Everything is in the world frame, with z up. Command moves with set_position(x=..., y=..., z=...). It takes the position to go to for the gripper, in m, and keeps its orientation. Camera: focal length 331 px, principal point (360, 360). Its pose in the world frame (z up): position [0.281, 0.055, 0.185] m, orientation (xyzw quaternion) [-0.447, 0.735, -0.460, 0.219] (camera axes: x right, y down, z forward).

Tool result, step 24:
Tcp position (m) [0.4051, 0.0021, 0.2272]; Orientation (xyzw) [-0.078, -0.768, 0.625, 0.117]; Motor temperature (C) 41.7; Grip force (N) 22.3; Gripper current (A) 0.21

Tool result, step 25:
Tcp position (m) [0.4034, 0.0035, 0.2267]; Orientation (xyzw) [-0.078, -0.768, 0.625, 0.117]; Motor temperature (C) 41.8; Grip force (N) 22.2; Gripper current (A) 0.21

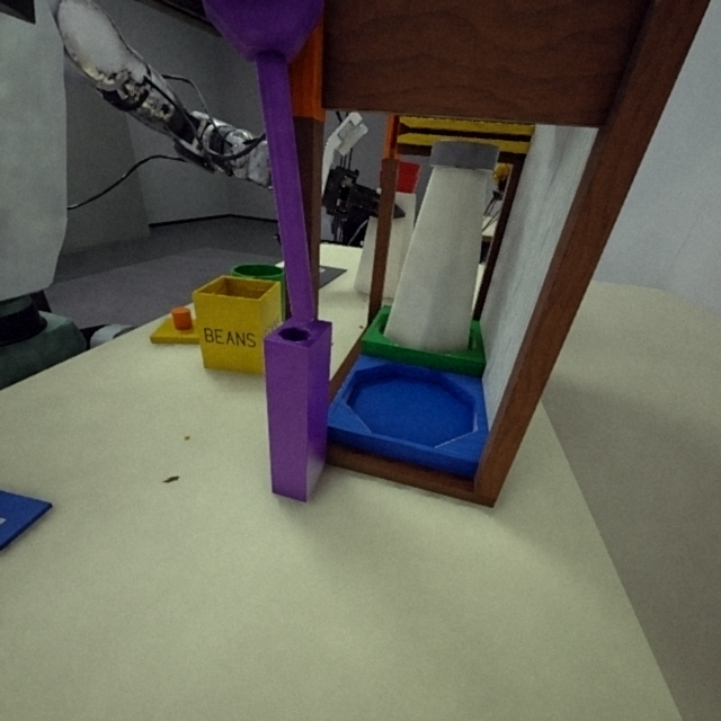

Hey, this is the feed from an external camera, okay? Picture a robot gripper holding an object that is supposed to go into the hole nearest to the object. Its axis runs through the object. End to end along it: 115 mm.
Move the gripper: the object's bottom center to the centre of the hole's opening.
set_position(x=0.4074, y=0.0058, z=0.2194)
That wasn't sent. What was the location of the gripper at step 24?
[0.4051, 0.0021, 0.2272]
